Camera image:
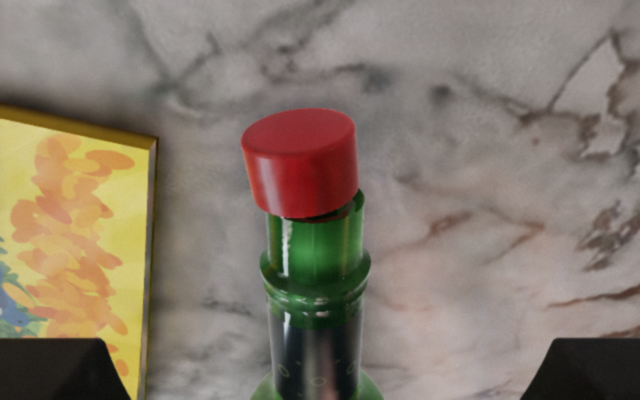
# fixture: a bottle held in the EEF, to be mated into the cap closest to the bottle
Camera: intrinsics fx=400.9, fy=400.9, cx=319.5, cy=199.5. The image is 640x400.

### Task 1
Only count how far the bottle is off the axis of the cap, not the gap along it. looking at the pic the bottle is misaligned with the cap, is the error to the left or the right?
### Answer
to the right
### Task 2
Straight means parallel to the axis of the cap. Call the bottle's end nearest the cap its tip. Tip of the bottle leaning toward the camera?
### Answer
No
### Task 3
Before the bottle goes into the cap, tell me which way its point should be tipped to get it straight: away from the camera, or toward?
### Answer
Toward
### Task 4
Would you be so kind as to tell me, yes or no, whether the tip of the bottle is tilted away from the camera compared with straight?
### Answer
Yes
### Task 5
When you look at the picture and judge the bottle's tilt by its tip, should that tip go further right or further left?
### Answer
The tip should go further left.
